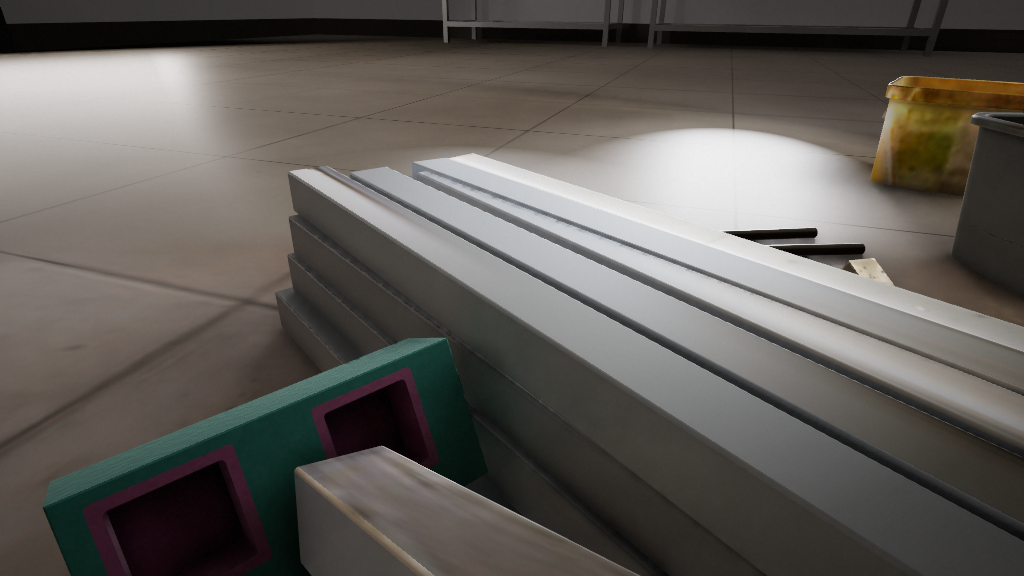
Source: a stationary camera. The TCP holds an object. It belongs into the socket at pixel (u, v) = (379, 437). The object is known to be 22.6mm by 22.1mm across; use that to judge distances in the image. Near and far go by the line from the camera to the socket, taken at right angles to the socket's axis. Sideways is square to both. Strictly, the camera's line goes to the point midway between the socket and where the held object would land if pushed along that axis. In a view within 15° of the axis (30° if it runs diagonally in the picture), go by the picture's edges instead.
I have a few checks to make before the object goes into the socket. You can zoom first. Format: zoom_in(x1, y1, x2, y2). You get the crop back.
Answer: zoom_in(110, 166, 520, 576)
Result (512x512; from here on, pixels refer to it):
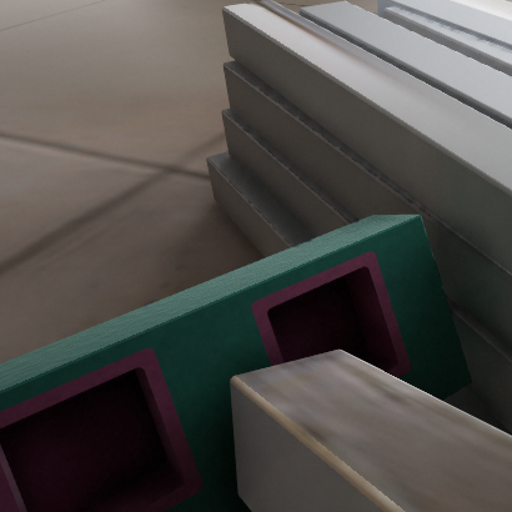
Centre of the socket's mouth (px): (336, 338)
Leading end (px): (293, 420)
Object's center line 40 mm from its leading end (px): (393, 500)
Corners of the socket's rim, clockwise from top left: (266, 310), (367, 264), (399, 364), (303, 418)
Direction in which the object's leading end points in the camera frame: [-0.61, 0.01, 0.79]

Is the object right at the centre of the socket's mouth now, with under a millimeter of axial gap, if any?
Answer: No
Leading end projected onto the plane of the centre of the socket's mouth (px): (279, 411)
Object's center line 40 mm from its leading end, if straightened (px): (390, 483)

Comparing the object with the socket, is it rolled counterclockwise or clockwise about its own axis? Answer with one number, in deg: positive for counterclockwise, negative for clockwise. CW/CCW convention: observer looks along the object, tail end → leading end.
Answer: -13

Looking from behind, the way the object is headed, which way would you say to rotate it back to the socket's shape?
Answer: Counterclockwise.

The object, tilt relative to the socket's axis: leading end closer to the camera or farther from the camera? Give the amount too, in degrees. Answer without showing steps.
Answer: Closer, 3 deg

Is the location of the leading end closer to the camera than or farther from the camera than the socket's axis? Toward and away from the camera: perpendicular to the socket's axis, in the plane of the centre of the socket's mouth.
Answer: Closer

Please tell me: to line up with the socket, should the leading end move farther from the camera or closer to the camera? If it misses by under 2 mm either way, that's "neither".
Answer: Farther

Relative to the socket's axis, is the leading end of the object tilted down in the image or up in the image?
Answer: Up

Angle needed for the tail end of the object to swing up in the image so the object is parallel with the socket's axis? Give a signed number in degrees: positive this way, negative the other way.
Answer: 3
